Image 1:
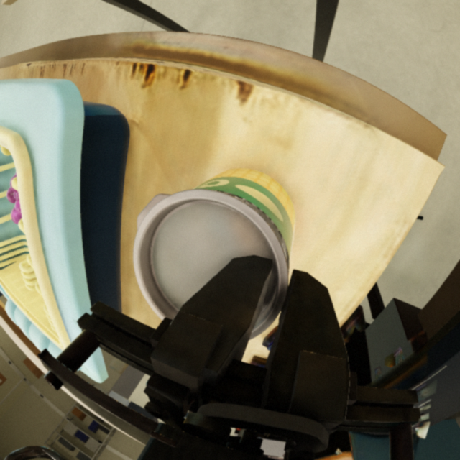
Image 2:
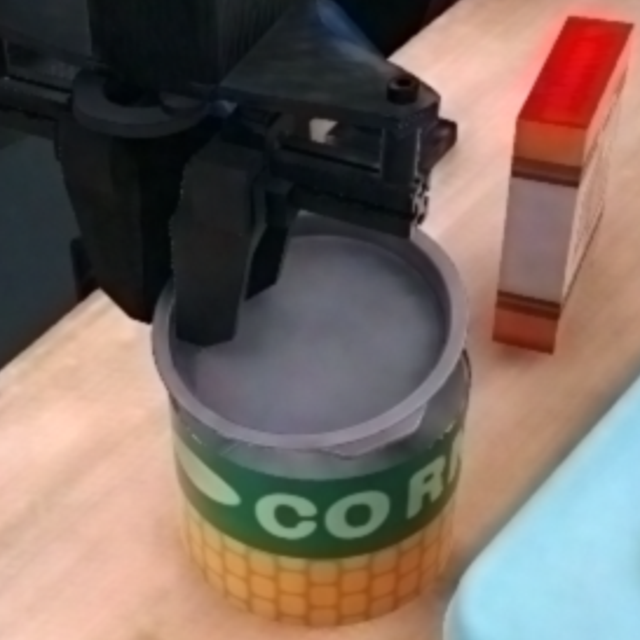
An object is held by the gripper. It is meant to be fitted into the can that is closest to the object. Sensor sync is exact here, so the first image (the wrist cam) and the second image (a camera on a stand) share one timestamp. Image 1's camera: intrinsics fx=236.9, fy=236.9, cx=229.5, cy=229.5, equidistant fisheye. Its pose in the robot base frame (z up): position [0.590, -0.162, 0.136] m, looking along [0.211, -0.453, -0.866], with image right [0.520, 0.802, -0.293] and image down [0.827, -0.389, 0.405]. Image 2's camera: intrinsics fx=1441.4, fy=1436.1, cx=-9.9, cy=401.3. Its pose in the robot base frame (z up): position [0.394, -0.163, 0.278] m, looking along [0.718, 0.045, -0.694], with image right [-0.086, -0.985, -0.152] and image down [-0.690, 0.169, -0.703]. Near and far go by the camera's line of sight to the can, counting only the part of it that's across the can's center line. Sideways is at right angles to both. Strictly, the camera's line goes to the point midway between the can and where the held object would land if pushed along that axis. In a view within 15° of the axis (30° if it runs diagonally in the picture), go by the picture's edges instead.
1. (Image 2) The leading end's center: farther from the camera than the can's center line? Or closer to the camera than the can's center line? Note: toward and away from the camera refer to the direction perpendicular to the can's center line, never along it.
closer
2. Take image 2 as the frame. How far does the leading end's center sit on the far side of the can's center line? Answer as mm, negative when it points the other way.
-2
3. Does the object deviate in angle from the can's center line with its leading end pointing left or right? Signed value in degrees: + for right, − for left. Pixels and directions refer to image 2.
4
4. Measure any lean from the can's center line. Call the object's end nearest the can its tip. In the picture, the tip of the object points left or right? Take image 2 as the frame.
right
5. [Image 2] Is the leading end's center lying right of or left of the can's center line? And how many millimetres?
2 mm left
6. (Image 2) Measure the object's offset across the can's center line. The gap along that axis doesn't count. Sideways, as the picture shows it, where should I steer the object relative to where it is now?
Further right
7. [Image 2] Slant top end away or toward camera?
away
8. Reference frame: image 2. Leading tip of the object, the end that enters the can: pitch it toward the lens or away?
Toward the lens
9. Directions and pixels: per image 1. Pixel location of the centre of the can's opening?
(217, 258)
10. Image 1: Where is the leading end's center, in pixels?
(209, 269)
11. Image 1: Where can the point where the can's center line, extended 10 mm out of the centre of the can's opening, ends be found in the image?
(209, 270)
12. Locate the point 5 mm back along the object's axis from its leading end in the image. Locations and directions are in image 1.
(204, 273)
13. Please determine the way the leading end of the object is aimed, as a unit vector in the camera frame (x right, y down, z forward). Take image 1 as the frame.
[0.29, -0.23, 0.93]
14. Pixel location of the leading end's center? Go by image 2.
(307, 342)
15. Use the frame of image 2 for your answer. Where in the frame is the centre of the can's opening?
(315, 375)
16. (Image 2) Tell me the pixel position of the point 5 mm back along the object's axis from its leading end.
(306, 328)
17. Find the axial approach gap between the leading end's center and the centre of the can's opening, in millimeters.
12
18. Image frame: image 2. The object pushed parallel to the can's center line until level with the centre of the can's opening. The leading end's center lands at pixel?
(307, 381)
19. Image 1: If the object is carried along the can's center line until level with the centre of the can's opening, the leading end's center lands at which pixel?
(219, 254)
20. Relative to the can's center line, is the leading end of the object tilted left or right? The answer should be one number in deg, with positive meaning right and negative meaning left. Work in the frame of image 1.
5
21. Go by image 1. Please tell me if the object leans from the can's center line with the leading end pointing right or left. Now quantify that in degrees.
5° right
